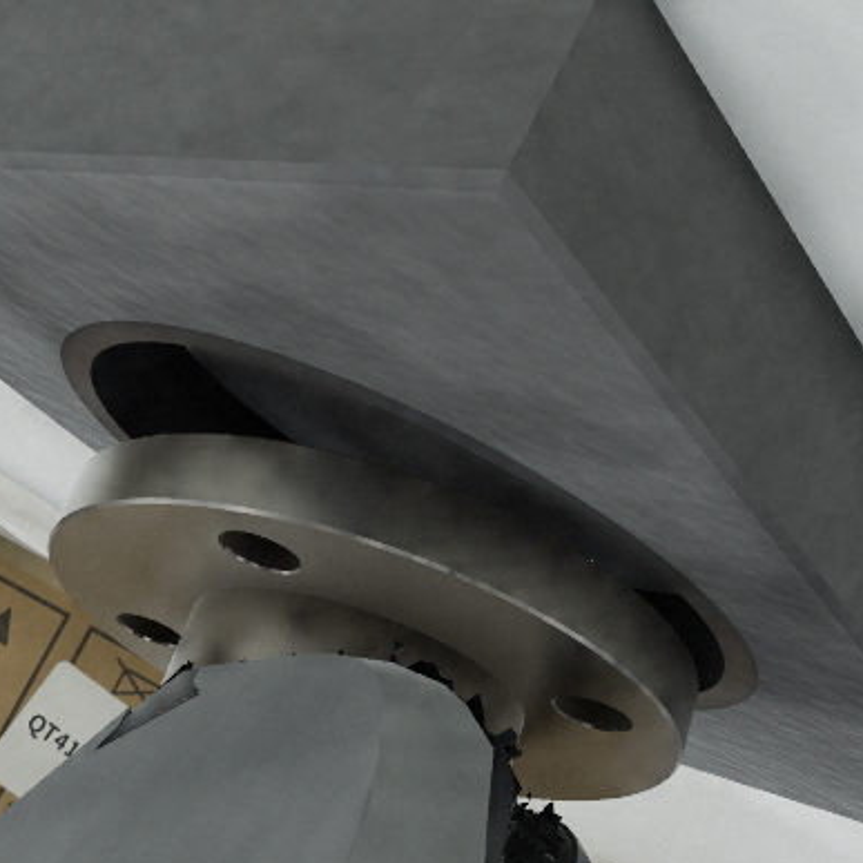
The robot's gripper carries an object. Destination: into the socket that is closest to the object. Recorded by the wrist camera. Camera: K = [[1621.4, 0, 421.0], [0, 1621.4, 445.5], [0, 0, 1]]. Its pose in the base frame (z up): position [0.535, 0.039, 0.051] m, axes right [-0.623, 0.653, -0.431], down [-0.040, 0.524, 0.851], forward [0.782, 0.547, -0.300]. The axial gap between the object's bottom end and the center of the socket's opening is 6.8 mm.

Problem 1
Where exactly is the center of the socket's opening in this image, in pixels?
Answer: (398, 534)

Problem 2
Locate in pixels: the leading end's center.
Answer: (380, 605)

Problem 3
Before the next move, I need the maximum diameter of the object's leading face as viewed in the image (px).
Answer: 656 px

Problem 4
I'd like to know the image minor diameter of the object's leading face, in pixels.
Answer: 230 px

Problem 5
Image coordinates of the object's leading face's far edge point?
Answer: (340, 691)

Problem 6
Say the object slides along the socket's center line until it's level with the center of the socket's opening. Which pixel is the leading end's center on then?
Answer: (413, 538)

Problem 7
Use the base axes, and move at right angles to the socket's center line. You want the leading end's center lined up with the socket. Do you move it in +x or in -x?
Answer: +x

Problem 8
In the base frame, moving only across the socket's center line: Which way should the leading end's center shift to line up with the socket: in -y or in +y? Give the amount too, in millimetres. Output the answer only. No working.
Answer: -y, 0.3 mm

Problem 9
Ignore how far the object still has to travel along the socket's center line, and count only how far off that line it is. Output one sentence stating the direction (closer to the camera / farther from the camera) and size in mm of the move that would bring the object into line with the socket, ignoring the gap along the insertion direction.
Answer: Move it 1.2 mm farther from the camera.

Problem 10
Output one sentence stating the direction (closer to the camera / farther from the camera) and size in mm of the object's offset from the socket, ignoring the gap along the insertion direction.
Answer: The object is 1.2 mm closer to the camera.

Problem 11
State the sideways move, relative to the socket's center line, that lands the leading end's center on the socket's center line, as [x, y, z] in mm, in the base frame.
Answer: [1.8, -0.3, 0.0]

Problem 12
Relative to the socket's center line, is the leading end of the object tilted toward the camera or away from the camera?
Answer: Away

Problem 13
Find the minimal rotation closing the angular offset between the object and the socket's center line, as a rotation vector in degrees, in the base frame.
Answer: [0, 11, 0]

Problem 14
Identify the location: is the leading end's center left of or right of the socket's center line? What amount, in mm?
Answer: Right, 1.3 mm

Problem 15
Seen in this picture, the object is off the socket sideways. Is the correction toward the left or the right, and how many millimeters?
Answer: Toward the left, 1.3 mm

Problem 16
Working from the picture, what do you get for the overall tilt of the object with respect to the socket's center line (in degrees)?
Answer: 11°
